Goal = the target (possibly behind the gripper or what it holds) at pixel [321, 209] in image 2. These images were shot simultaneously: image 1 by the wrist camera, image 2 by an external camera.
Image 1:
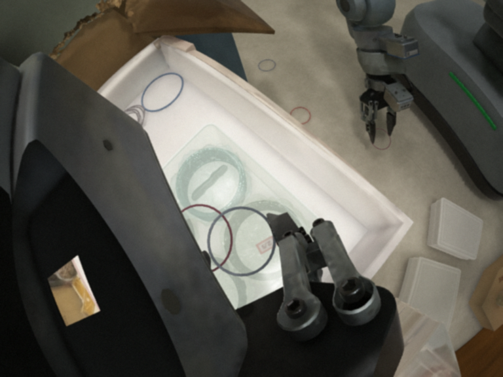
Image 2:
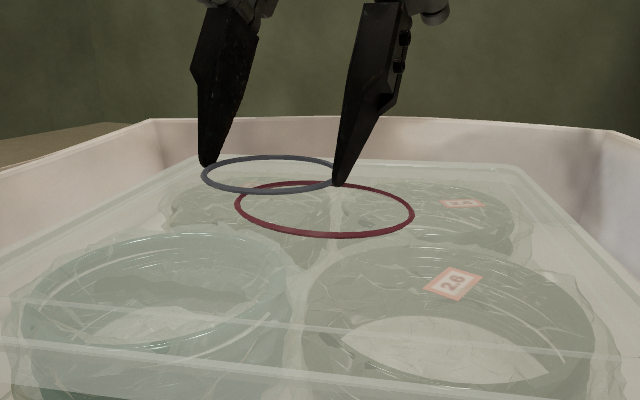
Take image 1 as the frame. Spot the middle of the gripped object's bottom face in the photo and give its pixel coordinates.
(240, 241)

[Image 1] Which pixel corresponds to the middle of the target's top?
(200, 238)

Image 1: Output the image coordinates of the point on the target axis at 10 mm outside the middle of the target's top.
(194, 237)

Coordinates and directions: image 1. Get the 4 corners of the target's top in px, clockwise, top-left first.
(209, 118), (340, 237), (200, 361), (105, 231)

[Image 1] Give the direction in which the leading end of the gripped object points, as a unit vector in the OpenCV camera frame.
[0.19, 0.24, 0.95]

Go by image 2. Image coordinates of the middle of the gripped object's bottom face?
(272, 174)

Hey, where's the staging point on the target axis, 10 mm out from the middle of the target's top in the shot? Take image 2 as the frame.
(321, 177)

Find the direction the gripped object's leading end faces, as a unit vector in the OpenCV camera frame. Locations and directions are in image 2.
[-0.01, 0.95, 0.31]

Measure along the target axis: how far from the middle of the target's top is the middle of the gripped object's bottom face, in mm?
3 mm

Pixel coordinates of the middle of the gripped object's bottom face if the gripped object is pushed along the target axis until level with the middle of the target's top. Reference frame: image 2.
(272, 184)

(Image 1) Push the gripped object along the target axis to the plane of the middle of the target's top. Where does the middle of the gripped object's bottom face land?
(241, 241)

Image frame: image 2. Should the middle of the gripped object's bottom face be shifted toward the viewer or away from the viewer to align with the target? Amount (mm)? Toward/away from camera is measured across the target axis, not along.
toward, 29 mm

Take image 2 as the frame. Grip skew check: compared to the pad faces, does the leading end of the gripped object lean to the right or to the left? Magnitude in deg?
Can't tell exactly from this view: probably between 30° left and 16° right. A closer look or another angle would help.

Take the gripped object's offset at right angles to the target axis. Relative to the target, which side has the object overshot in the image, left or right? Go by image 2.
Left

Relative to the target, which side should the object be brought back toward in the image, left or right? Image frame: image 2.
Right

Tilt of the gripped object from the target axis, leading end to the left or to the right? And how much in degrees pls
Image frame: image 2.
left, 1°
